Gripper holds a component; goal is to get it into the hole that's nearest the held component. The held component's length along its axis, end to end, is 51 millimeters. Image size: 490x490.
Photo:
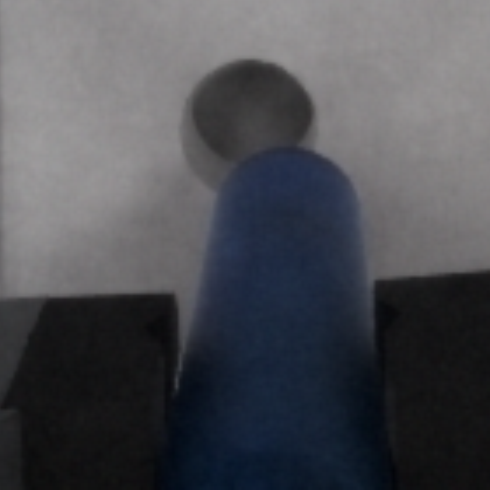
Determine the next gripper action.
Tilt the component's back end 4° towards the camera, pivoting on its leading end. Move the component 5.8 mm left and 3.4 mm towards the camera. Then slide it straight in.

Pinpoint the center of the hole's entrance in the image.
(248, 129)

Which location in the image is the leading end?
(287, 219)

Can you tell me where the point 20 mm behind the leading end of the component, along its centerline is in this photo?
(283, 317)

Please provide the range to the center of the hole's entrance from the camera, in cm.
14.5 cm

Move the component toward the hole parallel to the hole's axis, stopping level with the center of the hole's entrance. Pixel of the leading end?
(291, 164)

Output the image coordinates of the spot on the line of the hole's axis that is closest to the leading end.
(237, 179)
